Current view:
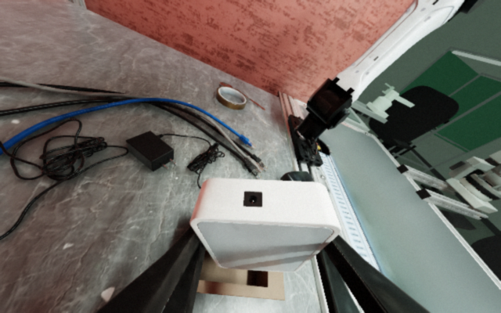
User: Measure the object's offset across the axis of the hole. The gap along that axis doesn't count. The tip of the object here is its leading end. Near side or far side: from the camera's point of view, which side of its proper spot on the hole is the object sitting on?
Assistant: Far side

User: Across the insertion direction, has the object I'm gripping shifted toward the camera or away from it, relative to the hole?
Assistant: It has shifted away from the camera.

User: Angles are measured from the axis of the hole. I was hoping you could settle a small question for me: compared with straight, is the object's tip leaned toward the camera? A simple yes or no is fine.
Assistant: No

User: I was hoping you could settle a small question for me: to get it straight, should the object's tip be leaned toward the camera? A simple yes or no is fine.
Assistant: Yes

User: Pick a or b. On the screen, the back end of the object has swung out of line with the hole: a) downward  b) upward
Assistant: b
